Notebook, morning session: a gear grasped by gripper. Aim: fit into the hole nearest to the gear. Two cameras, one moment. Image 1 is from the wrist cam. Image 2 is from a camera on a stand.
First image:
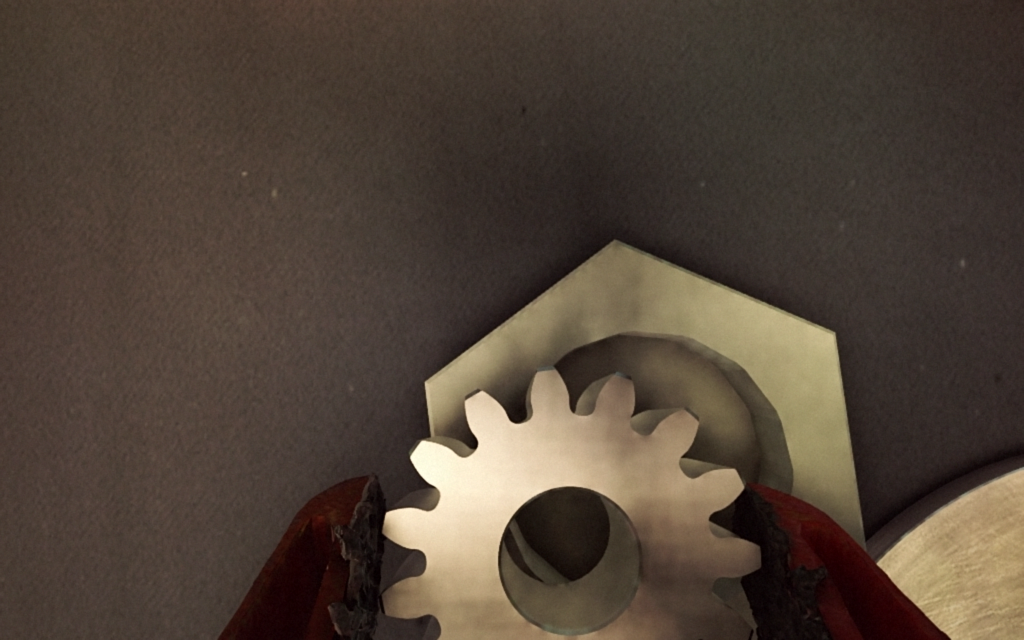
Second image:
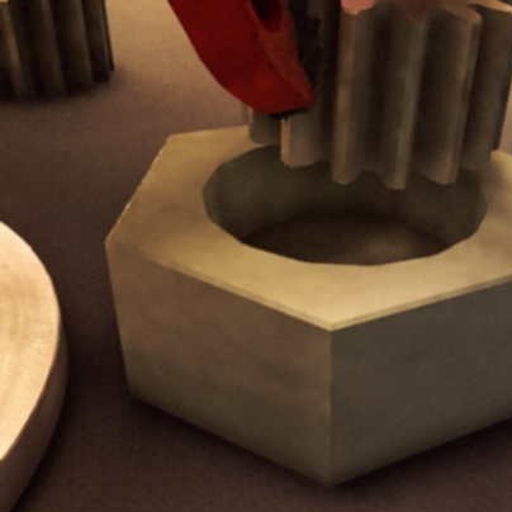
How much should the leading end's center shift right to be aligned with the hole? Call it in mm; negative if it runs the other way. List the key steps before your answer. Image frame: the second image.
Leading end at [373, 127], hole at [348, 193]
Gap along the axis ≈ 5.2 mm
Pushed straight in, it lands at [372, 155]
Its miss has a component of 22.7 px right
Scale that way ≈ 6.2 px/mm
Offset = 22.7 / 6.2 = 3.7 mm
Answer: -3.7
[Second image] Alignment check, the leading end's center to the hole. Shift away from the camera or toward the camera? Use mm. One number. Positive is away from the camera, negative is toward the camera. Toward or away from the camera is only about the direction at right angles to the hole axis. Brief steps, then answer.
The second image: leading end at [373, 127], hole at [348, 193]
The first image: leading end at [556, 528], hole at [646, 477]
Let g be the gap along the axis, d the offset away from the second image's camera, and s the offset to the right in the second image
s ≈ 3.7 mm
In the second image it looks 11.1 mm out along the axis: 0.9 g + 0.44 d - 0.01 s = 11.1
In the first image it looks 13.7 mm across the axis (down is positive): 0.98 d - 0.18 s = 13.7
Solving: g = 5.2 mm, d = 14.7 mm
Answer: -14.7
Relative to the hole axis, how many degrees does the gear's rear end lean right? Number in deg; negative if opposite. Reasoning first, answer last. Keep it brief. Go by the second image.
Leading end at [373, 127]
20 mm back along its center line: [385, 6]
If it were straight, that would be at [378, 4]
The difference has a component of 7.0 px right
At about 6.57 px/mm, that's 7.0 / 6.57 = 1.1 mm
Its rear end leans asin(1.1 / 20) = 3° that way, so its leading end points left
Answer: 3
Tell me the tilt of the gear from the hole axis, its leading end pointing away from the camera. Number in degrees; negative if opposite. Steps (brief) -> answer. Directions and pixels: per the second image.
If it were straight, the gear would be seen about 68° from end-on
It's seen about 65° from end-on
Its rear end leans 68 - 65 = 3° toward the camera, so its leading end points away from the camera
Answer: 3
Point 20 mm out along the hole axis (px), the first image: [674, 501]
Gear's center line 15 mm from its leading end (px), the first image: [563, 544]
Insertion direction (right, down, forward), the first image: [0.00, 0.05, 1.00]
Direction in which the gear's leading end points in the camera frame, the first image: [-0.01, 0.13, 0.99]
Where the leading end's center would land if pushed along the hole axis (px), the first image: [554, 520]
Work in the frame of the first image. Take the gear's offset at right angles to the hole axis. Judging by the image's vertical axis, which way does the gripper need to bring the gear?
Up
